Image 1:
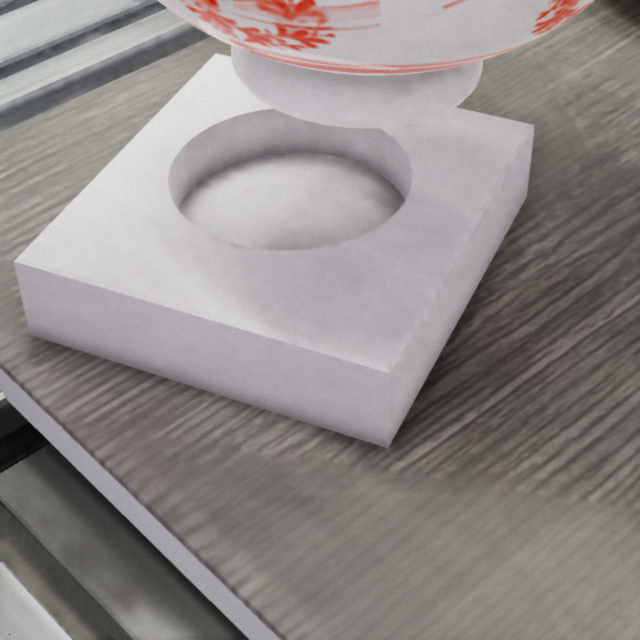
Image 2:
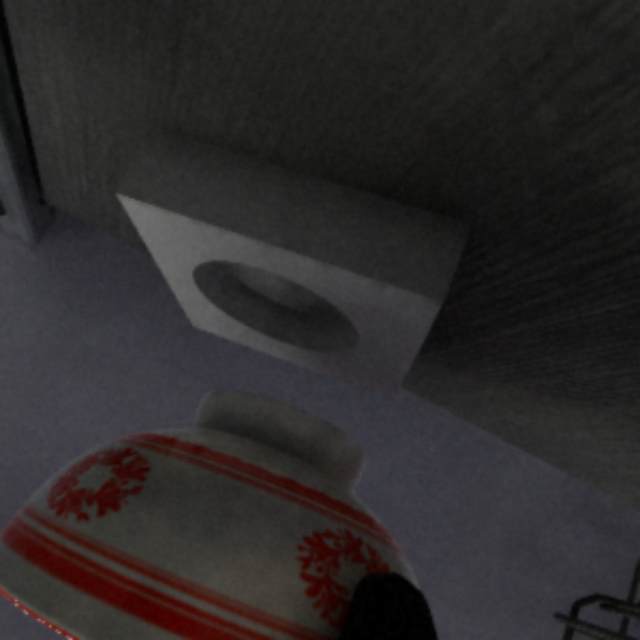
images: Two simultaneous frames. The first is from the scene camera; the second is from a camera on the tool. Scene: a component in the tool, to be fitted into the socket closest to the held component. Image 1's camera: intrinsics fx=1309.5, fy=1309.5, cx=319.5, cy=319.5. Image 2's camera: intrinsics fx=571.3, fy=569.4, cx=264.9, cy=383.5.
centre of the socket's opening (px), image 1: (290, 173)
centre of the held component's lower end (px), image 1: (355, 68)
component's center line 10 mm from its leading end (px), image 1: (358, 22)
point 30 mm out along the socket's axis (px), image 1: (285, 52)
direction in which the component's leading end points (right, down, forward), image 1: [-0.04, 0.78, 0.63]
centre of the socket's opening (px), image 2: (274, 311)
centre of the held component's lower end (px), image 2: (285, 425)
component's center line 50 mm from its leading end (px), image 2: (216, 600)
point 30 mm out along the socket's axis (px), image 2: (234, 401)
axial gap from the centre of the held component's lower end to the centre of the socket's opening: 30.9 mm
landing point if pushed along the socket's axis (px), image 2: (325, 330)
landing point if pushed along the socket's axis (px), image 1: (355, 194)

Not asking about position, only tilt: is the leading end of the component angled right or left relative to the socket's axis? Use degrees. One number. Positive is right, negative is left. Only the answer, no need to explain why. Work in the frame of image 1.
-3

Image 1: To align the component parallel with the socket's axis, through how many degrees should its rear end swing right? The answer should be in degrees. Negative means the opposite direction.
-3

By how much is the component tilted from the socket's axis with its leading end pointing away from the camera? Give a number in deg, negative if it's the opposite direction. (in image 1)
-3

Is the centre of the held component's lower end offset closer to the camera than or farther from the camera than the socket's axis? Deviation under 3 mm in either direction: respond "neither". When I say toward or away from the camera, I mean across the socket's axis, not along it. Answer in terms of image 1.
closer

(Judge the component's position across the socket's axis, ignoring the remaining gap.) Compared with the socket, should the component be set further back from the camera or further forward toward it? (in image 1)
Further back
